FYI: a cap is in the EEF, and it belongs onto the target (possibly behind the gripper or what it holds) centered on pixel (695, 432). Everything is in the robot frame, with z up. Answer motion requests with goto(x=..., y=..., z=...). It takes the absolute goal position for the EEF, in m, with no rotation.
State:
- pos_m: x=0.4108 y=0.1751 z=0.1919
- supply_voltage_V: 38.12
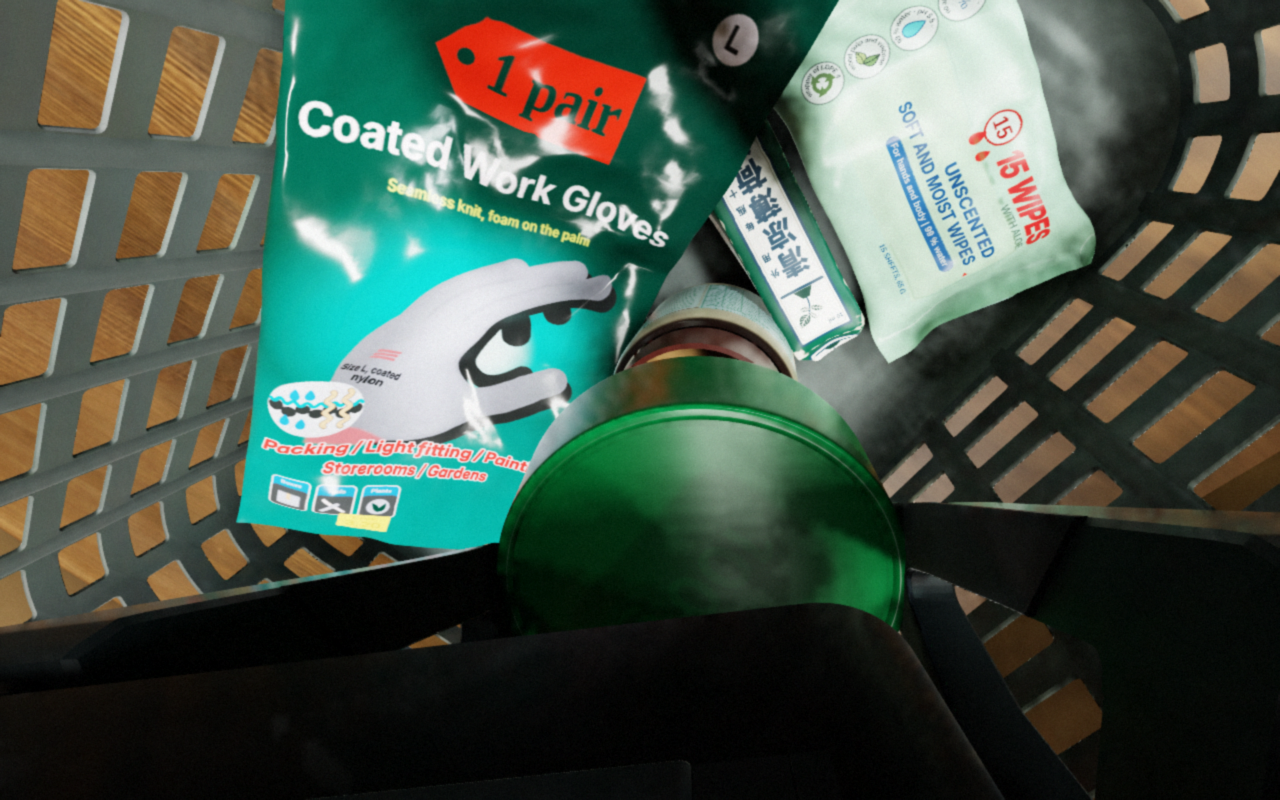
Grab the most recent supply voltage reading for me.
38.12 V
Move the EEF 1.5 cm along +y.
goto(x=0.4108, y=0.1901, z=0.1919)
